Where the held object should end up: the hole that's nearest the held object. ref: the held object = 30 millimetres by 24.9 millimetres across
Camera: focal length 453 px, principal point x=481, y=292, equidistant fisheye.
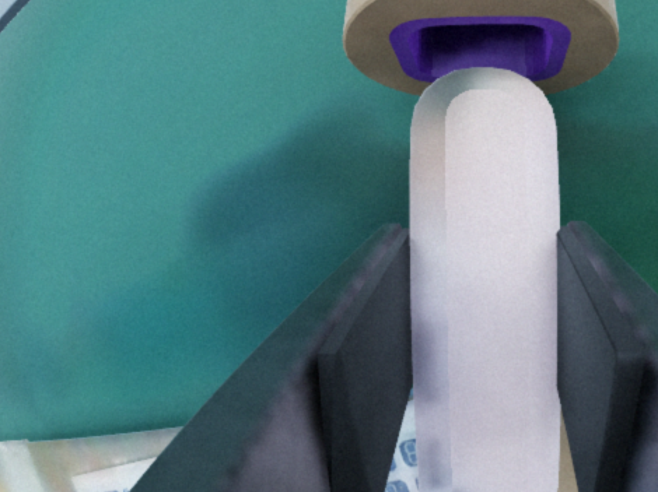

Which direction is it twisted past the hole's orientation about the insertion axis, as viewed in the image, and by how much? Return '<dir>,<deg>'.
clockwise,4
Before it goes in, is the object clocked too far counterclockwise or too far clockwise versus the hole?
clockwise
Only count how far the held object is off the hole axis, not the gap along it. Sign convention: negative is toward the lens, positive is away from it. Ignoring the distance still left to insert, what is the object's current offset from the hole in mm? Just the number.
2.8
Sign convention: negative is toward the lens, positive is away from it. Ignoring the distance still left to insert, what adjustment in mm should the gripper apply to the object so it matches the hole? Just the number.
-2.8
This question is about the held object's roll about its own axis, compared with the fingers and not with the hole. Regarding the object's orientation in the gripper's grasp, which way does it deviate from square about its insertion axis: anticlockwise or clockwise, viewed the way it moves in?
Clockwise
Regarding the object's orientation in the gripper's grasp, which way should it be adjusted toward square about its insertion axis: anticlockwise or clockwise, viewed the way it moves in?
Anticlockwise
